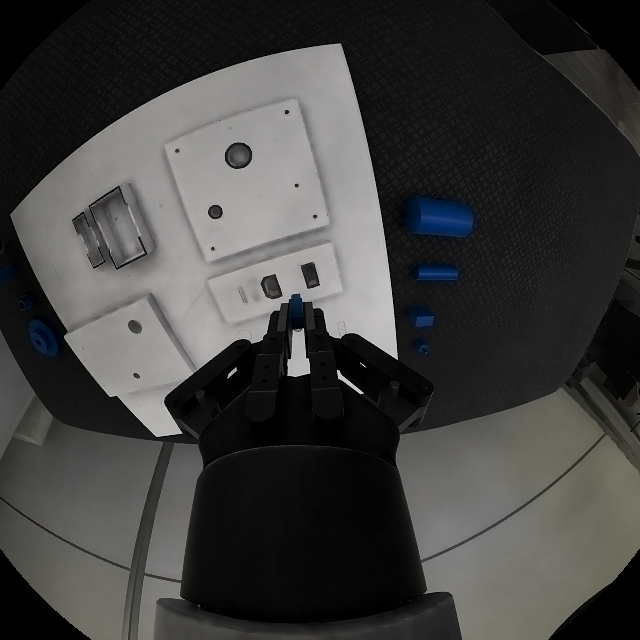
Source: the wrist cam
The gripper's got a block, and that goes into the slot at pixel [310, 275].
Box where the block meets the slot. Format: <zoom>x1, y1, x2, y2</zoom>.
<zoom>230, 240, 330, 340</zoom>
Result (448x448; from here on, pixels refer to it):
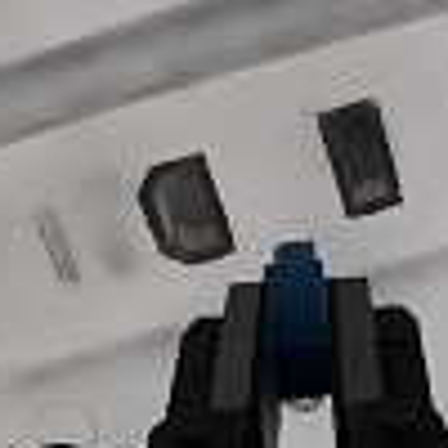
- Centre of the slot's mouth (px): [361, 160]
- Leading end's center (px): [303, 288]
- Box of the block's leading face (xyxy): [275, 238, 331, 335]
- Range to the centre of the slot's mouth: 24.3 cm
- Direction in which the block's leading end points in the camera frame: [-0.06, -0.55, 0.83]
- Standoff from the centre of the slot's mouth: 42 mm
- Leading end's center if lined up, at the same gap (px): [388, 256]
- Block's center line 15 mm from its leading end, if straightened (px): [310, 333]
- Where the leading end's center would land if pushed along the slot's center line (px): [289, 187]
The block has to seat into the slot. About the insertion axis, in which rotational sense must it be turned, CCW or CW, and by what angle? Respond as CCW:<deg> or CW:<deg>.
CCW:6
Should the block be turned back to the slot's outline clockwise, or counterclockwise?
counterclockwise
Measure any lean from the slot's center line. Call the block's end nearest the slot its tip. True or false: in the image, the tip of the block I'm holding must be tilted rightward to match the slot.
False
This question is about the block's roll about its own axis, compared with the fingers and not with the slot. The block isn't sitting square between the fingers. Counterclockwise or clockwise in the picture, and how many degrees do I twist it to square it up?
Clockwise, 6°
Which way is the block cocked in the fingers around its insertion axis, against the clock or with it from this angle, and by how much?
Against the clock, 6°
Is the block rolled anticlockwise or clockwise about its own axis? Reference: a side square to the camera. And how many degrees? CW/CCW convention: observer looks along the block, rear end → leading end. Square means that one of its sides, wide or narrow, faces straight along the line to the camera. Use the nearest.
11 degrees anticlockwise
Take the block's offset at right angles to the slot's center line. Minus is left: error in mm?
-15 mm
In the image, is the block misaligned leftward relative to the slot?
Yes
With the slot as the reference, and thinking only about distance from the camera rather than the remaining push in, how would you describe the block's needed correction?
Closer to the camera
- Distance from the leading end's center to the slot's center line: 15 mm
